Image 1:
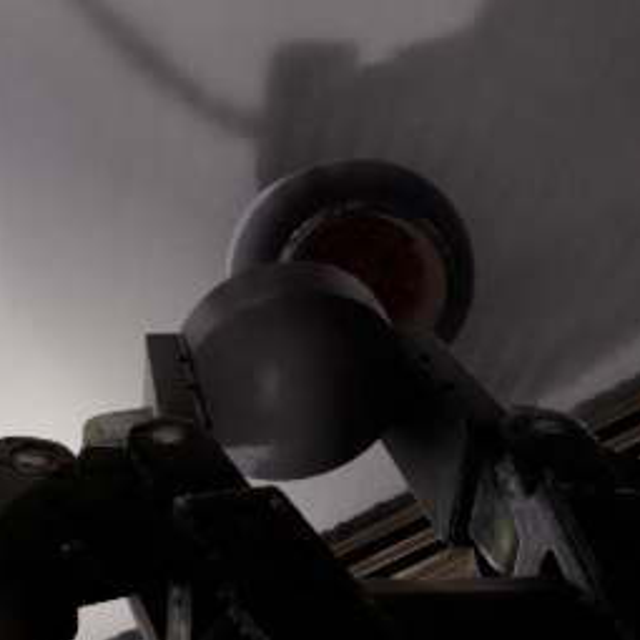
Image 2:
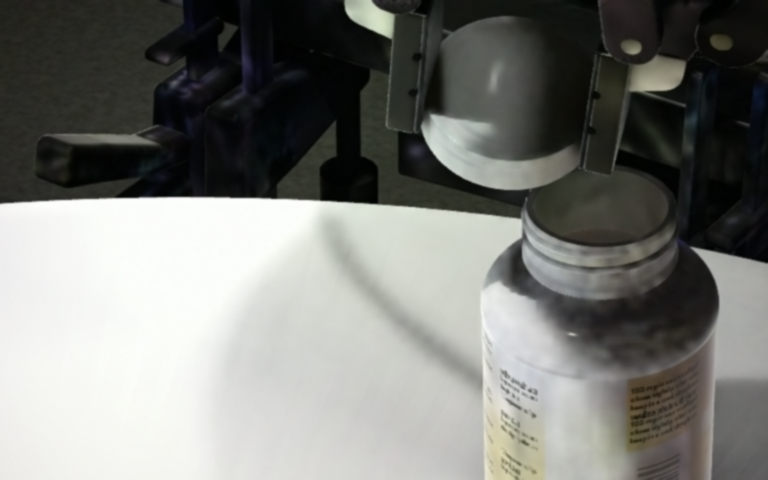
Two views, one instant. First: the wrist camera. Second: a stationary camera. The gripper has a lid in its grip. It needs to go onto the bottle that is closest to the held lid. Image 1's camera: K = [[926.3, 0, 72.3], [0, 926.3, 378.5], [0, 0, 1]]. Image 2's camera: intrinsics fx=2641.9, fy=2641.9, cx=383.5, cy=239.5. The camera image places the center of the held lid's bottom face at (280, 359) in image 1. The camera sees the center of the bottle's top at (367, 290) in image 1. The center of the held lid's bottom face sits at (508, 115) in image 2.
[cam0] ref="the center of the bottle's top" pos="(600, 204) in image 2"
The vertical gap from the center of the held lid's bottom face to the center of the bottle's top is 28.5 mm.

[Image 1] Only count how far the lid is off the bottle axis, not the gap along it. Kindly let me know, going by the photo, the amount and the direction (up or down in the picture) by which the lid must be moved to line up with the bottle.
Up, 10.4 mm
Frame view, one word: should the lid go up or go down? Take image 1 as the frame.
up
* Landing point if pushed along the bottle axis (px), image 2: (510, 221)
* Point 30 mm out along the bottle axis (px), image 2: (602, 93)
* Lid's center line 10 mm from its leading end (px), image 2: (511, 89)
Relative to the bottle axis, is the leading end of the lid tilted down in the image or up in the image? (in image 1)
Up
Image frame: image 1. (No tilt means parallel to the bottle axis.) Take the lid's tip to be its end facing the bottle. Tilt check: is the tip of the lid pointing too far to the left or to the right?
left
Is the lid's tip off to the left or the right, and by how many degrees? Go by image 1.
The left, 8°
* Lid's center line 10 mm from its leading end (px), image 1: (291, 389)
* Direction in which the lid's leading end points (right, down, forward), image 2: [-0.02, 0.53, 0.85]
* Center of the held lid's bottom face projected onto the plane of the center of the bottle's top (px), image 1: (271, 338)
